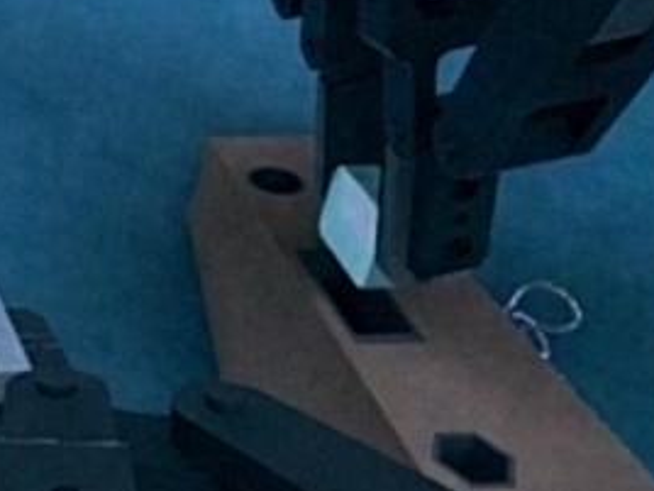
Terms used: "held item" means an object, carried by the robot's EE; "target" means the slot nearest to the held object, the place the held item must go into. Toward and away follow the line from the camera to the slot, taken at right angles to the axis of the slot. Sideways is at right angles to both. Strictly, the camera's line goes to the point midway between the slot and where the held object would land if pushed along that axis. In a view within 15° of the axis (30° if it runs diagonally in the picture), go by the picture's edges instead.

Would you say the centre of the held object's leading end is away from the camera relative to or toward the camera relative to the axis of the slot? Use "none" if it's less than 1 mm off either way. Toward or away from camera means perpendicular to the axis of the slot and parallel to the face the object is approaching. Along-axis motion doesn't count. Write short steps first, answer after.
Leading end at [357, 259], slot at [355, 293]
Gap along the axis ≈ 3.6 mm
Pushed straight in, it lands at [353, 270]
Its miss has a component of 20.9 px away from the camera
Scale that way ≈ 2.17 px/mm
Offset = 20.9 / 2.17 = 9.6 mm
=> Away
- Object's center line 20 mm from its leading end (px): [376, 192]
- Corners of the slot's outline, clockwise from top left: [303, 257], [356, 256], [414, 333], [355, 334]
